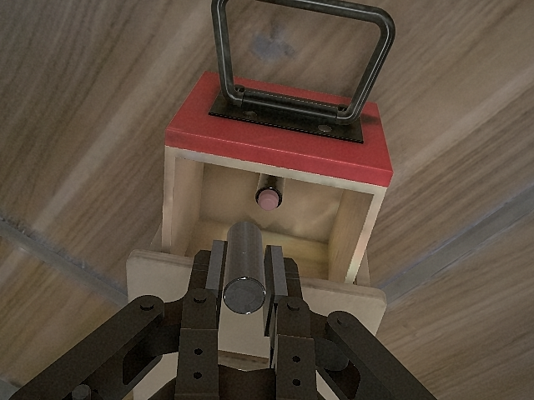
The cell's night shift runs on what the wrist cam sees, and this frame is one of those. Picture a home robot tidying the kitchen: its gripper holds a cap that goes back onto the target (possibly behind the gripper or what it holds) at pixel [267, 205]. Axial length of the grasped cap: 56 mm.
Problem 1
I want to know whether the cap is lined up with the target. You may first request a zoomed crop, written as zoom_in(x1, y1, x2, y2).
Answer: zoom_in(200, 170, 320, 290)
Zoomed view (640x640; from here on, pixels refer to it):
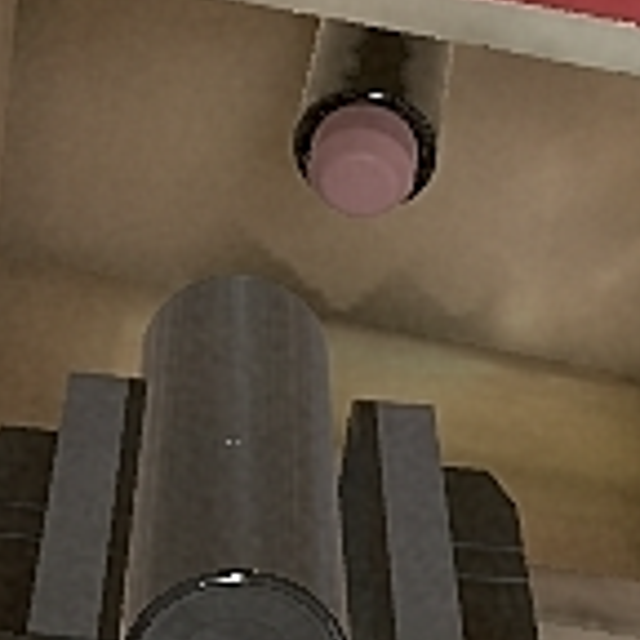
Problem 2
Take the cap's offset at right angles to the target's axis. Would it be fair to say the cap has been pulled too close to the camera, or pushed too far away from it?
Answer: pushed
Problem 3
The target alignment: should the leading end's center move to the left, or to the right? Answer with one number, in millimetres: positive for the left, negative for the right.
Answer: -9.1
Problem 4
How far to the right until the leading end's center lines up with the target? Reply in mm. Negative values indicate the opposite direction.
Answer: 9.1
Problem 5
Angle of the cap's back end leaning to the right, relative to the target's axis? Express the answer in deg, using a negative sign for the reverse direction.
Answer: 6
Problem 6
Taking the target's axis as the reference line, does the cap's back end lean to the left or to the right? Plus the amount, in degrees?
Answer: Right, 6 deg
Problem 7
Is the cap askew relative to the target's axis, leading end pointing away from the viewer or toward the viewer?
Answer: Away
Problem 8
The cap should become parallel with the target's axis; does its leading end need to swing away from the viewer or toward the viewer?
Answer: Toward
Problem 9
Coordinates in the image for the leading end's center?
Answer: [234, 359]
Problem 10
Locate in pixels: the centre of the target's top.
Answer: [358, 187]
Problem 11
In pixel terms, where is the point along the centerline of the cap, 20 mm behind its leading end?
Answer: [234, 455]
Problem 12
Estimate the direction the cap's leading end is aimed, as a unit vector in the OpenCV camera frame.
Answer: [-0.05, -0.36, 0.93]
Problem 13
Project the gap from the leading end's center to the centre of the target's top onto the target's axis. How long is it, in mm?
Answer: 28.2 mm
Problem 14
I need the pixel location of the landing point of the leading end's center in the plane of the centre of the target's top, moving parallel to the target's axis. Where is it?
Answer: [270, 197]
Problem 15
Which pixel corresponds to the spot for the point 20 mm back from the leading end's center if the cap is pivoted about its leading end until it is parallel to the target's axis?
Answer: [204, 495]
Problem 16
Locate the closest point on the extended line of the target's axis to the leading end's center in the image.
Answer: [330, 351]
